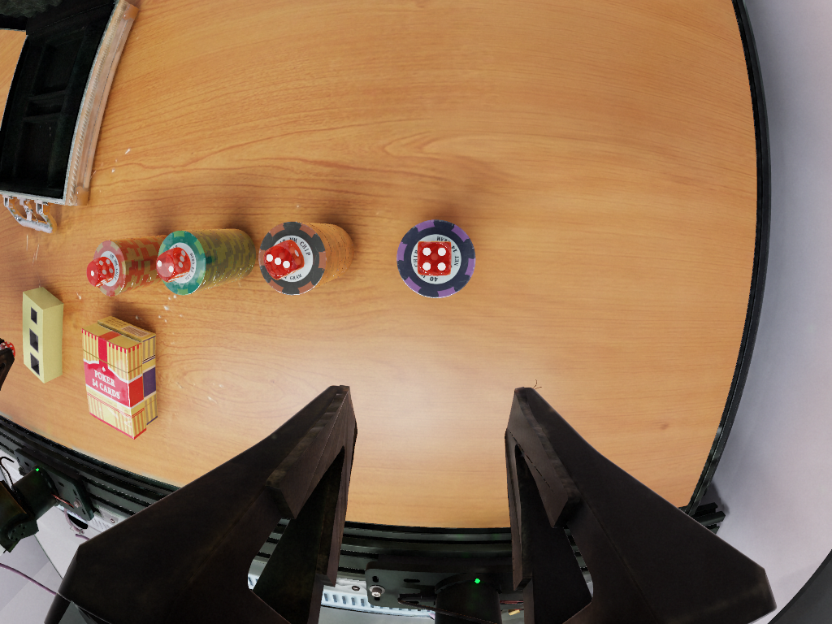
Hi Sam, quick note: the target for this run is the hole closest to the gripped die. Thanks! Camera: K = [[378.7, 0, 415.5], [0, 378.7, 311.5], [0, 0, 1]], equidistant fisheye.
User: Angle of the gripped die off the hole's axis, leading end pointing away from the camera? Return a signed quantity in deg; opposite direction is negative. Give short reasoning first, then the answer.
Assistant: If it were straight, the gripped die would be seen about 66° from end-on
It's seen about 63° from end-on
Its back end leans 66 - 63 = 3° nearer to the camera, so its leading end points further from the camera
Final answer: 3
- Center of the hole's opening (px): (33, 340)
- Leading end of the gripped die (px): (12, 350)
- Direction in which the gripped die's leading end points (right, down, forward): [0.02, -0.11, 0.99]
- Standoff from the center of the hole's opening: 32.8 mm
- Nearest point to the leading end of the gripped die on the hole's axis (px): (12, 348)
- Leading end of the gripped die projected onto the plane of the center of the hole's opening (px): (33, 342)
